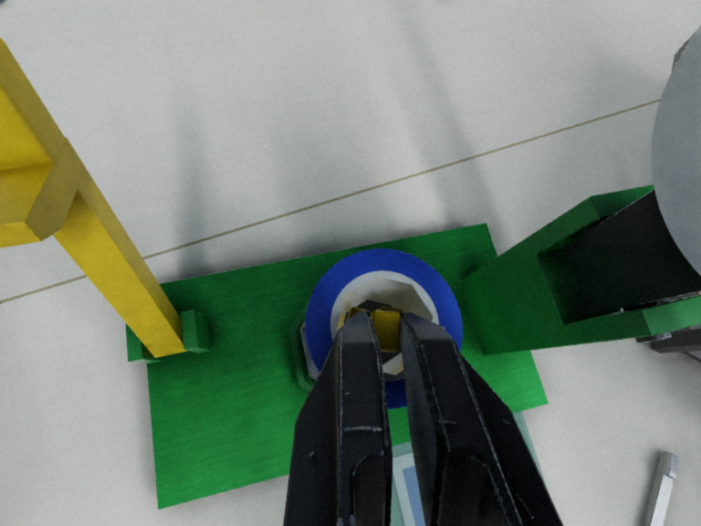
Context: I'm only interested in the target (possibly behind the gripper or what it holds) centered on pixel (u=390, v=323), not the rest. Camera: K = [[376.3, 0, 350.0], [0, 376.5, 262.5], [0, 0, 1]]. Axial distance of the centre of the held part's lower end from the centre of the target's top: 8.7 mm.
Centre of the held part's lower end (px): (384,332)
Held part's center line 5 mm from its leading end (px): (385,331)
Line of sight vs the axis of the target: 14 deg
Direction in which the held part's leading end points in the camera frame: [0.01, 0.26, 0.97]
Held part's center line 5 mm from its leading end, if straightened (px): (387,330)
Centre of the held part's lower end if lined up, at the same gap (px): (396,319)
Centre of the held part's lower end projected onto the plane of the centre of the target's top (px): (379,335)
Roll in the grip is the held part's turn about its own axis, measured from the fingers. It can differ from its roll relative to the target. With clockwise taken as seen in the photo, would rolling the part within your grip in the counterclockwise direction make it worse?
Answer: No
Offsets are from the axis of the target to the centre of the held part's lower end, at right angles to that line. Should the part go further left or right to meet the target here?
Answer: right
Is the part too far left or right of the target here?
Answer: left
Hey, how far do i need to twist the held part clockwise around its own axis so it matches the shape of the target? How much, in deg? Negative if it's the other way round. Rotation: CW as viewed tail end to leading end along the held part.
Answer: 3
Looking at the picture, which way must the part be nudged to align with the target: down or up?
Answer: Up
